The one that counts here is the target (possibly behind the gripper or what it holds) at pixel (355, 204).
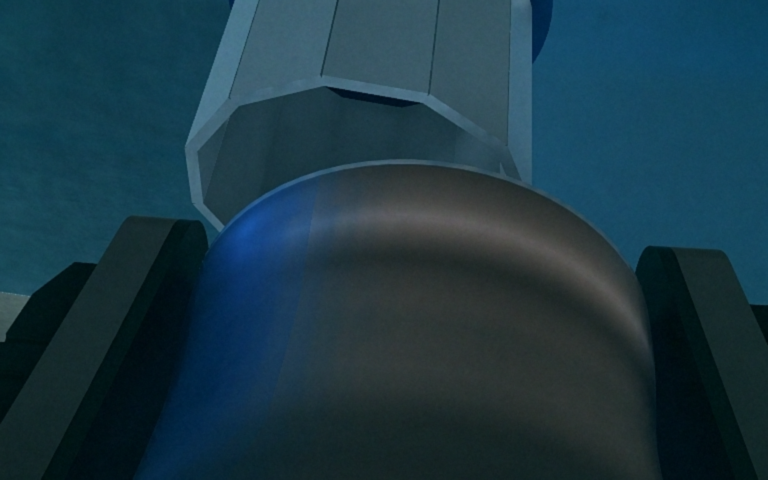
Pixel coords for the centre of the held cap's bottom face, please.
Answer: (415,346)
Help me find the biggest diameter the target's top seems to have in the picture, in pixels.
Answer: 350
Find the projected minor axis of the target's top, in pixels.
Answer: 208
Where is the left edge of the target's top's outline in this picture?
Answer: (185,181)
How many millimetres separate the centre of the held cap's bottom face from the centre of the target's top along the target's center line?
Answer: 17.6 mm
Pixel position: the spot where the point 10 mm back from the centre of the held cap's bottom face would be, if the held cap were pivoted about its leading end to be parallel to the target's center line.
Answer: (406,438)
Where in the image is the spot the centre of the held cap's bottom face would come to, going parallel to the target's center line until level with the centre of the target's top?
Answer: (428,211)
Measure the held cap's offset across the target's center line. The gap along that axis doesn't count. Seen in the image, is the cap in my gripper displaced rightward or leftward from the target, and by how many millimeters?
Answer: Rightward, 8.6 mm
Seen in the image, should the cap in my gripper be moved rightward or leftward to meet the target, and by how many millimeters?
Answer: Leftward, 8.6 mm
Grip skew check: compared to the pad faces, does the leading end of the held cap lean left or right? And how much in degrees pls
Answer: 2° right
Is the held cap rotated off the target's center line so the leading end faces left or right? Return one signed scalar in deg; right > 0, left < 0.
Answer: 1
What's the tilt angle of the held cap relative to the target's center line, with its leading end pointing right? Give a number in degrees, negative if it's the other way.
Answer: 1
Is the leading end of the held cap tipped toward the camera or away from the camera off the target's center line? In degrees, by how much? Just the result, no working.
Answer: 15° away
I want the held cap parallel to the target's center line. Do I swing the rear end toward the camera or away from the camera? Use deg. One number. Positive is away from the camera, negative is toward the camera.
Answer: 15
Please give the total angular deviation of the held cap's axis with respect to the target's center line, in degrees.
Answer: 15
